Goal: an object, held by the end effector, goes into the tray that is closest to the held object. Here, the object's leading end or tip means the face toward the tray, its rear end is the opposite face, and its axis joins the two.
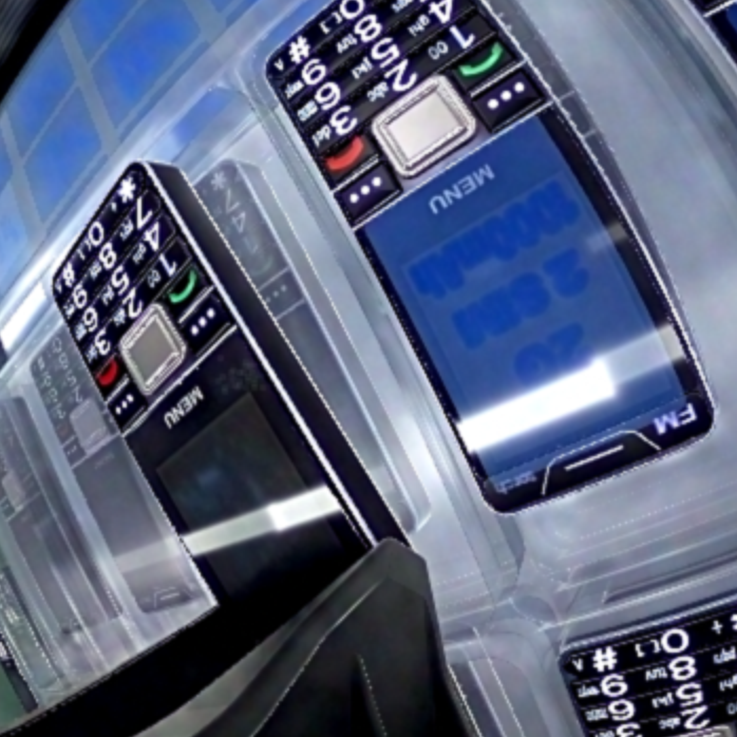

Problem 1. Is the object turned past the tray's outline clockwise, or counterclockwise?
counterclockwise
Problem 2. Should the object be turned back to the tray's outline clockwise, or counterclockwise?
clockwise
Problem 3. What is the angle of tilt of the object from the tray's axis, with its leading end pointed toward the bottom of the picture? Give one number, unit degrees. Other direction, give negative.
-1
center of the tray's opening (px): (239, 405)
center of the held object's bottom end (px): (232, 408)
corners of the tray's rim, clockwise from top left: (230, 69), (515, 627), (257, 676), (62, 255)
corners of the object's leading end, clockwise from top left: (179, 161), (438, 582), (290, 638), (88, 282)
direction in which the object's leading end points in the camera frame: [0.54, -0.22, 0.81]
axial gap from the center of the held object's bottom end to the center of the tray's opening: 3 mm
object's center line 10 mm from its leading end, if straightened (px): (204, 417)
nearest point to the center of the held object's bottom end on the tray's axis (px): (230, 407)
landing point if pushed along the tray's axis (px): (241, 405)
